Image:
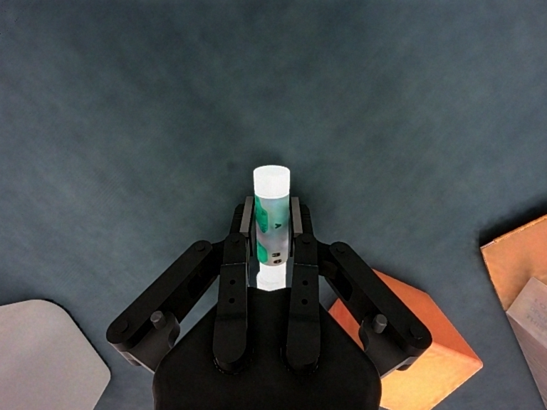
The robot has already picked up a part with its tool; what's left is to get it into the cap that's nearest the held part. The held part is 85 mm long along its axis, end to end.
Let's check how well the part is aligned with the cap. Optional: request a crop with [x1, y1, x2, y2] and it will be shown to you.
[200, 200, 340, 340]
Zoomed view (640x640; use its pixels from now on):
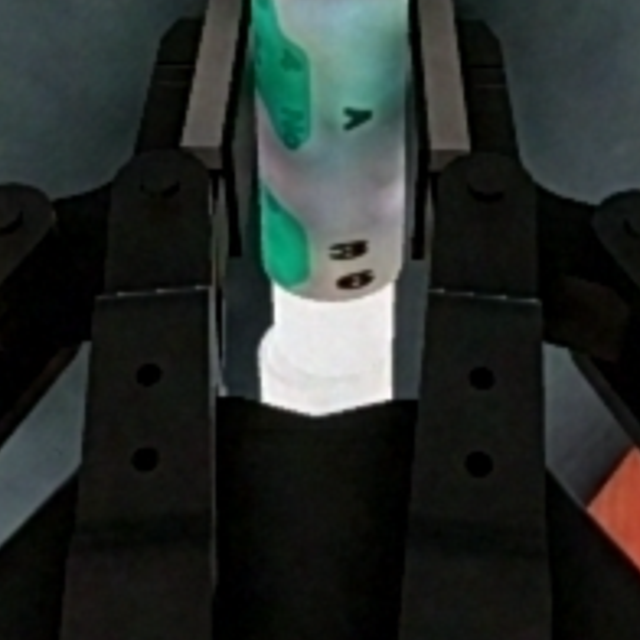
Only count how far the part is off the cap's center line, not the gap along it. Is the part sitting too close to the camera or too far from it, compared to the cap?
Too close
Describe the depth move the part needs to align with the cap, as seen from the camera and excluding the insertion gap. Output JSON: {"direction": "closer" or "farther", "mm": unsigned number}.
{"direction": "farther", "mm": 4.8}
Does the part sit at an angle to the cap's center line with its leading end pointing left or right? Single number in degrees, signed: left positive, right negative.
1
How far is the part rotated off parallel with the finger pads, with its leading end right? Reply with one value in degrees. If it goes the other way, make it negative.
0
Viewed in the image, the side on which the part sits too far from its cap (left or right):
Right
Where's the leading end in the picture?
(333, 335)
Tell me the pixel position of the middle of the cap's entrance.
(324, 348)
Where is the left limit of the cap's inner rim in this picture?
(267, 350)
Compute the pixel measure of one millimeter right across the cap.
5.6
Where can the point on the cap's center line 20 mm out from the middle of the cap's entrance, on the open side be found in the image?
(320, 253)
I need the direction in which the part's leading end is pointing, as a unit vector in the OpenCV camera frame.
[0.01, 0.90, 0.43]
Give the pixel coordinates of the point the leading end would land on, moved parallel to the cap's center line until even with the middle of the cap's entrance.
(335, 365)
